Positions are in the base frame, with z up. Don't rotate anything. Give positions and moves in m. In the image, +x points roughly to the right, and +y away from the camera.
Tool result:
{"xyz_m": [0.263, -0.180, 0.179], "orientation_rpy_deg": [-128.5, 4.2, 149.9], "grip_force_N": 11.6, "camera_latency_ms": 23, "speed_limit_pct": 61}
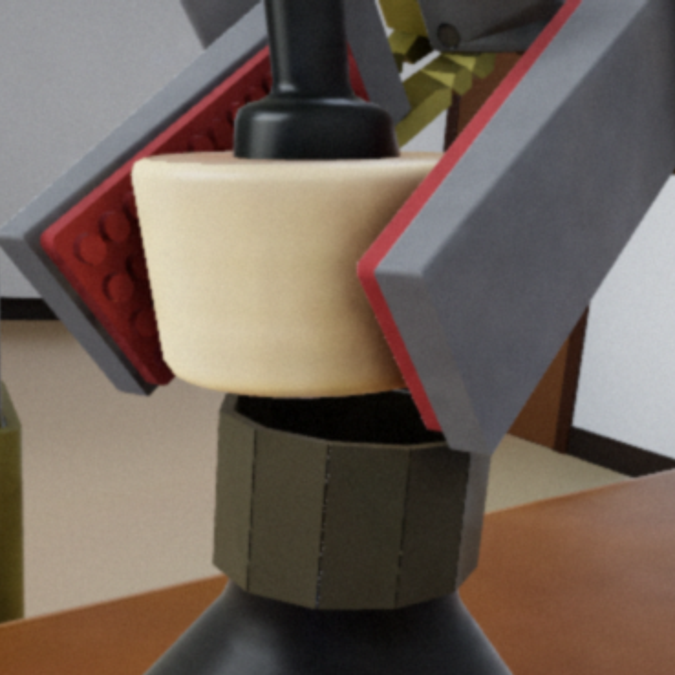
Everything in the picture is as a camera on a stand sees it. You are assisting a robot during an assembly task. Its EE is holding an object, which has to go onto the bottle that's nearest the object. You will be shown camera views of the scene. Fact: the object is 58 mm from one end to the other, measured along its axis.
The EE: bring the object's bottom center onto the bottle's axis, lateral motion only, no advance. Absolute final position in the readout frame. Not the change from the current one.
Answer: [0.267, -0.182, 0.179]
